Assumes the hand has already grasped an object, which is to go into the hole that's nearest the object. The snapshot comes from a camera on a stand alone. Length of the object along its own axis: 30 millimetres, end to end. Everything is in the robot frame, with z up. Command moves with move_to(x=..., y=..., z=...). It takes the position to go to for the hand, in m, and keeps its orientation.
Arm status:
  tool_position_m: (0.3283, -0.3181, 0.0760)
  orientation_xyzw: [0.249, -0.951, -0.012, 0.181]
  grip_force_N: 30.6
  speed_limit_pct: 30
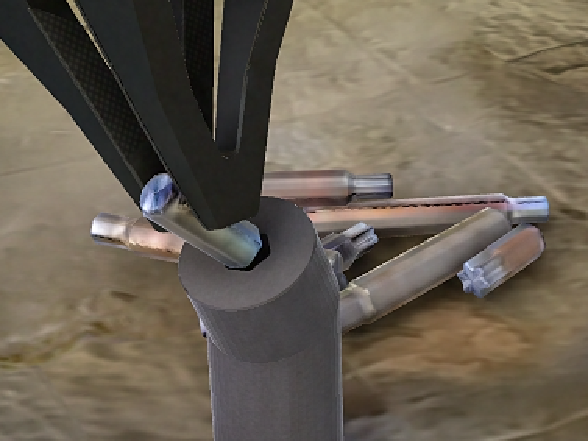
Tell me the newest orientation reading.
[0.249, -0.951, -0.012, 0.181]
